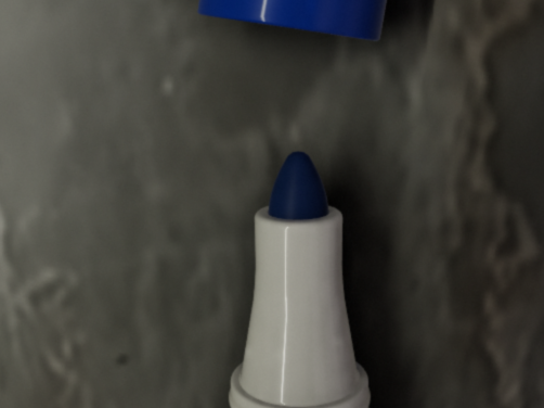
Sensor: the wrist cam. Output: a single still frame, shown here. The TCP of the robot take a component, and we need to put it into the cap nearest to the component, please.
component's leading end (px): (298, 151)
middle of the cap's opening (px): (288, 26)
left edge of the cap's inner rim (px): (209, 15)
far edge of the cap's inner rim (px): (290, 25)
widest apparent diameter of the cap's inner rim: 159 px
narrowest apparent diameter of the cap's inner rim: 4 px
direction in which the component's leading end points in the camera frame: [0.00, -0.92, -0.39]
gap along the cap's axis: 0.009 m
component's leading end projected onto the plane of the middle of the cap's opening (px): (318, 31)
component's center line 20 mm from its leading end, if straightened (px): (262, 378)
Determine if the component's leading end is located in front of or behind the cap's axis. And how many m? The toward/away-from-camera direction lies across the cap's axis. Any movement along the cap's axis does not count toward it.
Unclear from this view: somewhere between 0.013 m in front and 0.001 m behind. A closer look or another angle would help.
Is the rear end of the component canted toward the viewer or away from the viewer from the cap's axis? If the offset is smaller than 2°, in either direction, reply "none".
none
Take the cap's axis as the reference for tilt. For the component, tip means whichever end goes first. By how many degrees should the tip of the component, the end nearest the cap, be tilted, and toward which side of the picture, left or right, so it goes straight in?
9° to the right
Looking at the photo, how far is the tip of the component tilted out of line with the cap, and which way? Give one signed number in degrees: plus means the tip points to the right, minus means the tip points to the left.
-9°
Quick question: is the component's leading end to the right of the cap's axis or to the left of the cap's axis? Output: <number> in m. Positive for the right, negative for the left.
0.002
